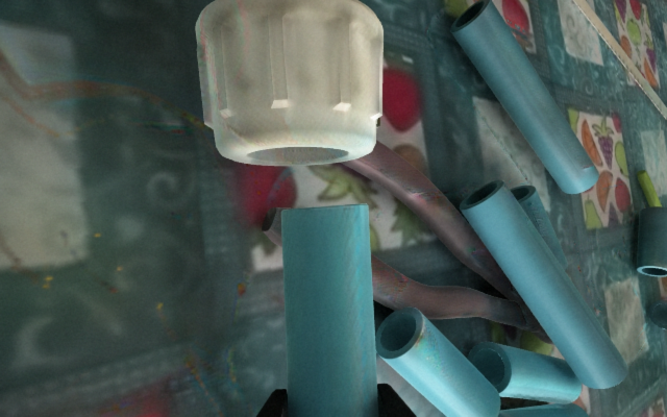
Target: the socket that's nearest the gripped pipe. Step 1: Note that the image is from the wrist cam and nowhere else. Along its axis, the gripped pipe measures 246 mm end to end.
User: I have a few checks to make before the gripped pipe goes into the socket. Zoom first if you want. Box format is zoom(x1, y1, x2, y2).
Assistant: zoom(150, 100, 460, 410)
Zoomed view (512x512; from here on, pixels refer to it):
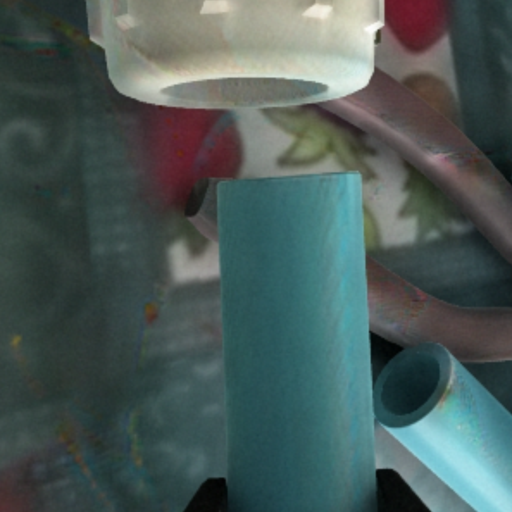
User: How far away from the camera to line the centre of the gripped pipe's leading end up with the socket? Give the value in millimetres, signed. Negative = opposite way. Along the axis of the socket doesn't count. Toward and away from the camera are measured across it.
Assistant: -7.0
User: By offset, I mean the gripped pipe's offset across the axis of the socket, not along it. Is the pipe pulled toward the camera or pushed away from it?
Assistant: pushed
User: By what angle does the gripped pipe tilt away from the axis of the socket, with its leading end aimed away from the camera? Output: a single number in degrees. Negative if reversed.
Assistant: 1
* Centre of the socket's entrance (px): (245, 92)
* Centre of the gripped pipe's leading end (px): (288, 173)
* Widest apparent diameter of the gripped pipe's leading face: 144 px
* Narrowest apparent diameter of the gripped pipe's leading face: 9 px
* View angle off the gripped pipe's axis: 86 degrees
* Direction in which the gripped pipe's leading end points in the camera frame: [-0.04, -1.00, 0.05]
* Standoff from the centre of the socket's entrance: 10.9 mm
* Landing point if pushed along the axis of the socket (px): (285, 98)
